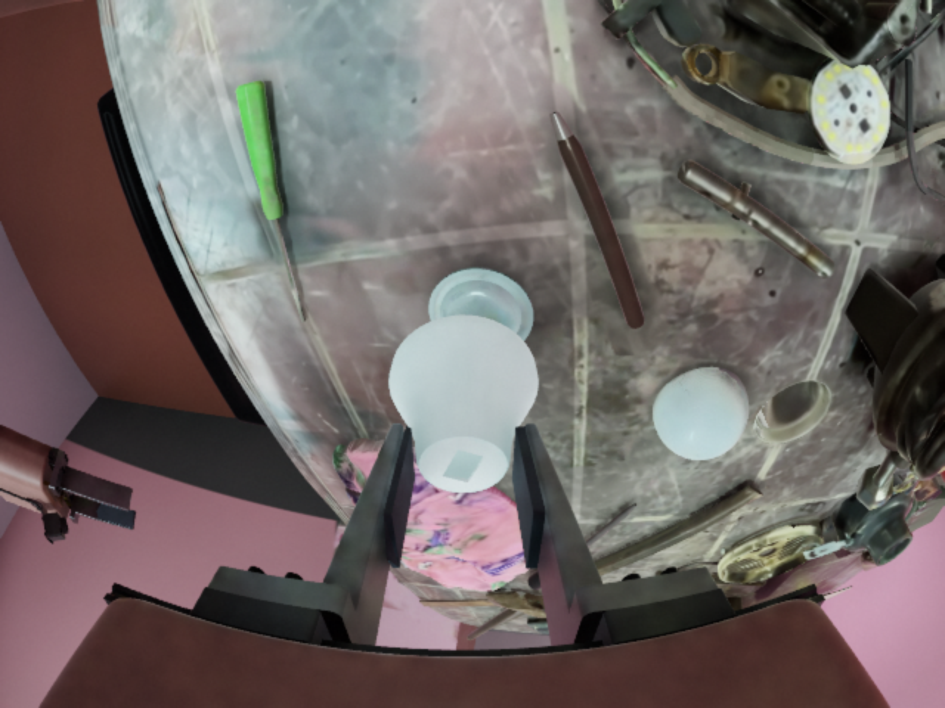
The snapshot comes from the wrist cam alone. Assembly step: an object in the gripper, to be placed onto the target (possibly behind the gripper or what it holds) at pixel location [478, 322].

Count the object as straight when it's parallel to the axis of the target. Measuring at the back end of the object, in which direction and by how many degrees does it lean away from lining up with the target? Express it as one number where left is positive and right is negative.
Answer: -8°
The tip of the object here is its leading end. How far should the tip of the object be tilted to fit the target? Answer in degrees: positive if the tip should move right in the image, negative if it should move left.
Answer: +8°
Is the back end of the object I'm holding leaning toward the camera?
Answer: Yes.
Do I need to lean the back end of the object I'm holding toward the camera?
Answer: No.
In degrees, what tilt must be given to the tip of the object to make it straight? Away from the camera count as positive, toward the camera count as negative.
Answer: -7°
